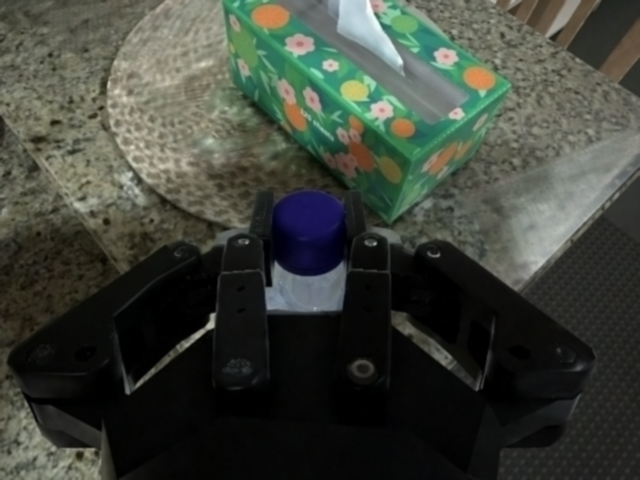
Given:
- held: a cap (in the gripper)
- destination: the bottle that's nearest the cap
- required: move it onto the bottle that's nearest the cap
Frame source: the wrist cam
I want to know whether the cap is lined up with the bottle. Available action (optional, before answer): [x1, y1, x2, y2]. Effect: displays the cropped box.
[250, 180, 370, 300]
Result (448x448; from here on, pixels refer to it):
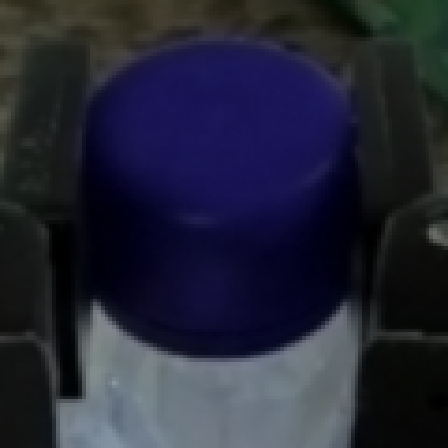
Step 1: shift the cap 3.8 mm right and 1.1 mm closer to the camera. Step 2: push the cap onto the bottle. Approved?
Not yet. Swing the cap's top 5° right and 17° closer to the camera, pivoting on its bottom. Then make that move, and slide it straight on.
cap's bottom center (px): (221, 258)
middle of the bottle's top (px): (250, 321)
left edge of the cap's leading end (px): (86, 253)
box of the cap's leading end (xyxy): [86, 166, 358, 362]
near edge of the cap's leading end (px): (207, 362)
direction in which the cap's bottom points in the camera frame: [0.01, 0.71, 0.70]
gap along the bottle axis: 12.7 mm
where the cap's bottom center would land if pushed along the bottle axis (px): (218, 309)
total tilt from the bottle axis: 17°
